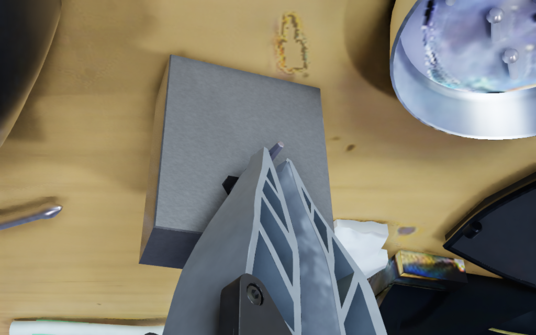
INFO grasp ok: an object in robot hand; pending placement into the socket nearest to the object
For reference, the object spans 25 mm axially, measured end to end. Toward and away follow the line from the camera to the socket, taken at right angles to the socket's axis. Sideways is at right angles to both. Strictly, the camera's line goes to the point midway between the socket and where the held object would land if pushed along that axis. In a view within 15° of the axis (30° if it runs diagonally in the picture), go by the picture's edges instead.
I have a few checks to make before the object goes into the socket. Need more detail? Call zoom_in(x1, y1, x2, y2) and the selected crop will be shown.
zoom_in(170, 120, 300, 250)
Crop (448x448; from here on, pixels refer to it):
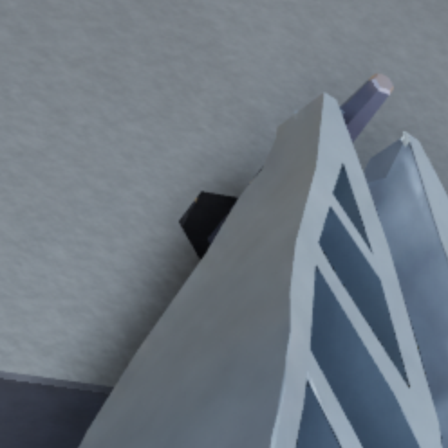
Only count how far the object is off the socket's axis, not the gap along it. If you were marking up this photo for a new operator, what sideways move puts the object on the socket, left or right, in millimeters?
Left, 2.5 mm
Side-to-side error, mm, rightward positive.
2.5 mm
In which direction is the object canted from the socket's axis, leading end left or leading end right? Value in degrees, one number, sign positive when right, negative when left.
-5
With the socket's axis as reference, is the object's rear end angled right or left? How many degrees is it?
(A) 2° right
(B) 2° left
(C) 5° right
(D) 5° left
C
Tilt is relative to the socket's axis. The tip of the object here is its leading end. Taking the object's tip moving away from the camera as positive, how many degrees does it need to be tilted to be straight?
10°
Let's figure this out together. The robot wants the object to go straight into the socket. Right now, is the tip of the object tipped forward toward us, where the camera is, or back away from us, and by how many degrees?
Forward toward us, 10 degrees.
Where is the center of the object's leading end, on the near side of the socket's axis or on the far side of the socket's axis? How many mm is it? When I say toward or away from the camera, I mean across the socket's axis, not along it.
Near side, 3.1 mm
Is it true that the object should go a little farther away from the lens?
Yes
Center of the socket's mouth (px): [223, 229]
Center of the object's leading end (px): [240, 254]
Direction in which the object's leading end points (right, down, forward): [-0.47, 0.60, 0.65]
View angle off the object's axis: 46°
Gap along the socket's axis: 2.4 mm
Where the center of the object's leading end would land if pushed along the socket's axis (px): [232, 267]
